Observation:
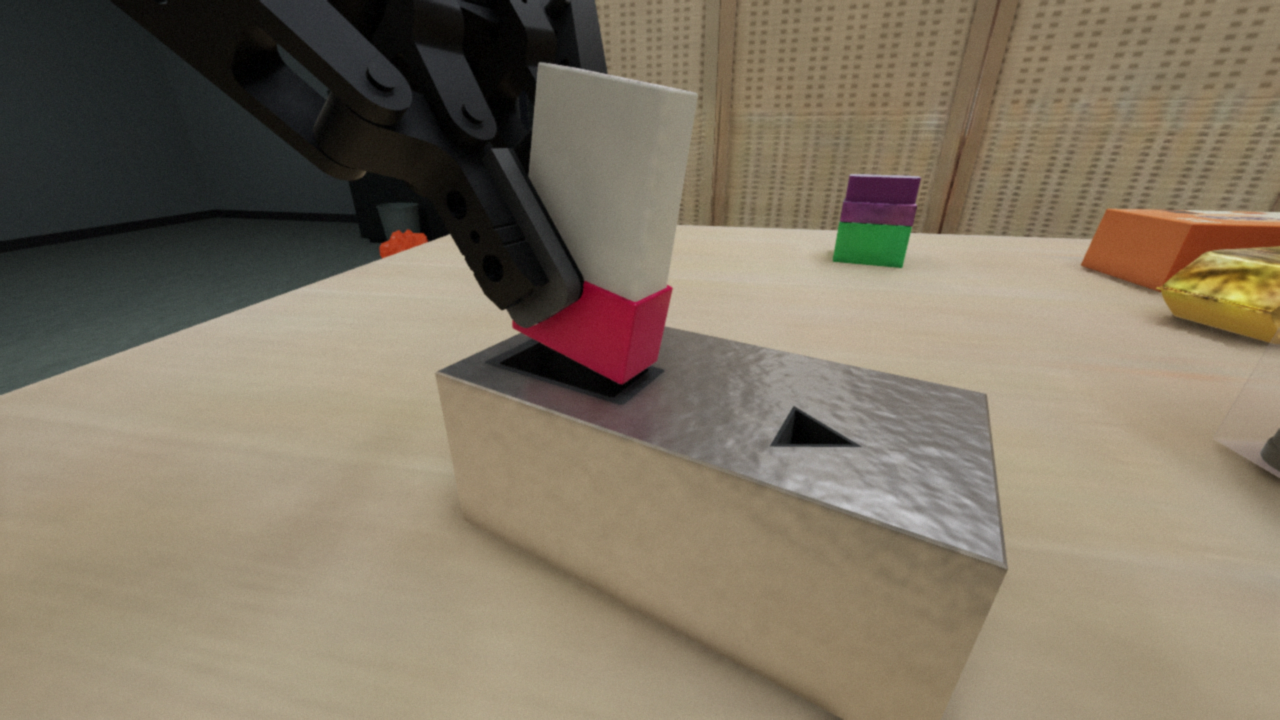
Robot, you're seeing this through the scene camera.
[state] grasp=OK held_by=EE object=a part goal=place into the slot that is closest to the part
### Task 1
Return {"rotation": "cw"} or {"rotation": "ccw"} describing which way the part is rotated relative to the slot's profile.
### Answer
{"rotation": "cw"}
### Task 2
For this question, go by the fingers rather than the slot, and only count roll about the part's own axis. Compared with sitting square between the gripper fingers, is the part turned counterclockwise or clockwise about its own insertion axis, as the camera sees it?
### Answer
Clockwise
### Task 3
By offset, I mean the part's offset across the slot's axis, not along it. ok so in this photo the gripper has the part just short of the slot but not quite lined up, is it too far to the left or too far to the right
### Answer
too far to the right
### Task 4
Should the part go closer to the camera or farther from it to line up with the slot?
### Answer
Farther
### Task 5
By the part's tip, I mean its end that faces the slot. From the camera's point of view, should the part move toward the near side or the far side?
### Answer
Toward the far side.
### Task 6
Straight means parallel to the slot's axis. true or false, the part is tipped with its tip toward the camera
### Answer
false
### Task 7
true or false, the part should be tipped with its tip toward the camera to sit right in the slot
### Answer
true
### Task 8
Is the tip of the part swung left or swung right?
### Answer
It's swung left.
